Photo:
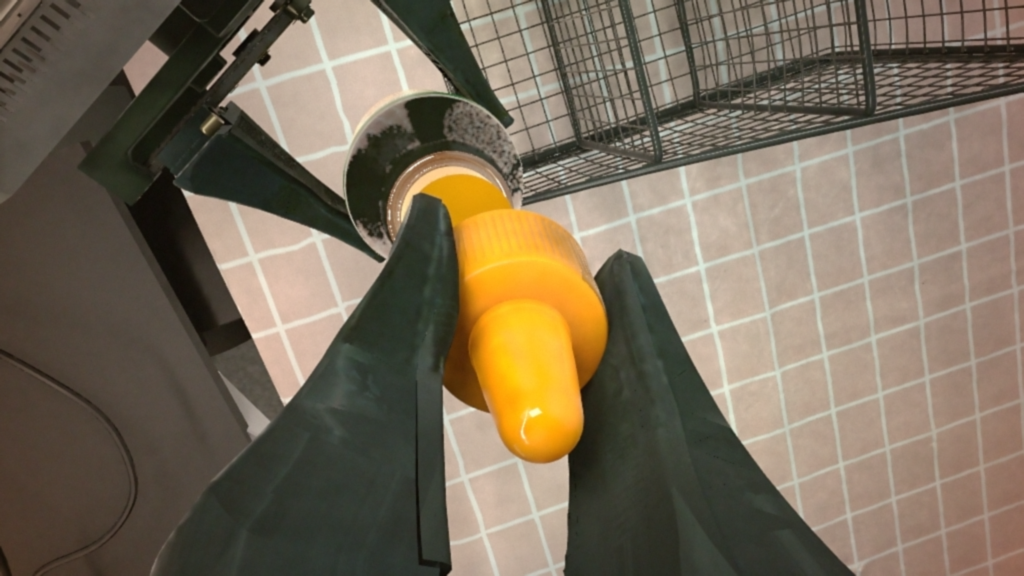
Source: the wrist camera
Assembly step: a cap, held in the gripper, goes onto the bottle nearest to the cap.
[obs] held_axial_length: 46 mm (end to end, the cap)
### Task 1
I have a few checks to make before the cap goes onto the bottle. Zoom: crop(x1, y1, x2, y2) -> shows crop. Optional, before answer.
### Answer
crop(290, 130, 720, 560)
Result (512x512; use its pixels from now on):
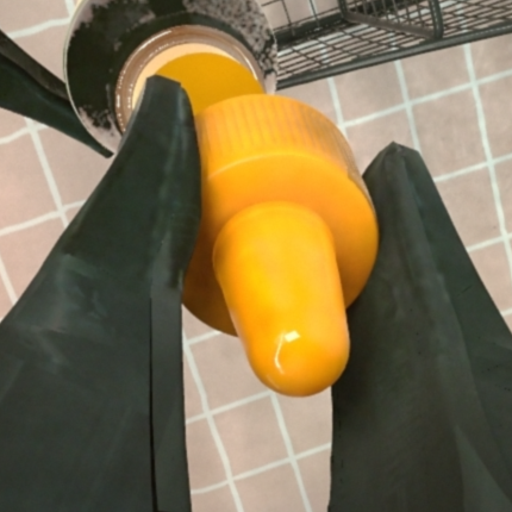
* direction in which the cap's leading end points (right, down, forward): [-0.12, -0.44, 0.89]
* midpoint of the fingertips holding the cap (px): (270, 153)
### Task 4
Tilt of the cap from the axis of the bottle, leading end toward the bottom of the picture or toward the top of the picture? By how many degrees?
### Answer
up, 10 degrees
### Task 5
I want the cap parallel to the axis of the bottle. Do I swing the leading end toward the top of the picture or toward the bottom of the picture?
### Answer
down
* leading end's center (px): (256, 189)
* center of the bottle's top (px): (203, 119)
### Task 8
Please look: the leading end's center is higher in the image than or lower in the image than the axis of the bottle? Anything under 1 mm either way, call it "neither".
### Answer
lower
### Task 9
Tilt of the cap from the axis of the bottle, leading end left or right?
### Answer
right
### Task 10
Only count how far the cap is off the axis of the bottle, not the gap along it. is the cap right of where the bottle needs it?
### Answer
yes
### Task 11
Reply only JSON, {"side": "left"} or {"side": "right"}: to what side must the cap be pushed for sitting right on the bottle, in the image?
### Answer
{"side": "left"}
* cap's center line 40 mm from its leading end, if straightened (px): (317, 283)
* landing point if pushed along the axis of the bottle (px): (226, 142)
